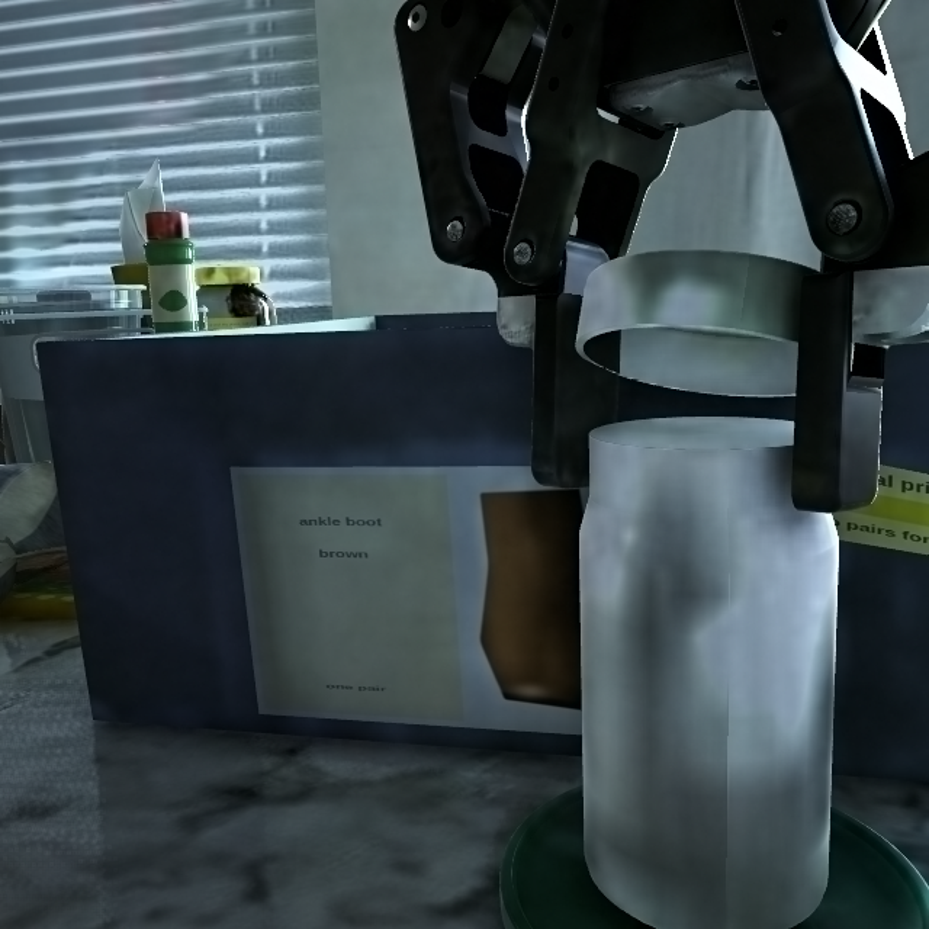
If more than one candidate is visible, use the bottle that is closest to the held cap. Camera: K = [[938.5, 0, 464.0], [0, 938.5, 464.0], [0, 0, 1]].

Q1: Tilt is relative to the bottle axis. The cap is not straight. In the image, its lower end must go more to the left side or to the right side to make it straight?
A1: right

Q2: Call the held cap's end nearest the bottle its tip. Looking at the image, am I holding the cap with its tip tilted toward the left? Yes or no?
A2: Yes

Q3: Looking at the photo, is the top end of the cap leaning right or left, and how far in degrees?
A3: Right, 7°

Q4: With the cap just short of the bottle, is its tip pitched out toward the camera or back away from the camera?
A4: Out toward the camera

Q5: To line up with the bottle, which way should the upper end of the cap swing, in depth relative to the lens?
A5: Toward the lens

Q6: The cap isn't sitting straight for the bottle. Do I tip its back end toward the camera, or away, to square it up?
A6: Toward
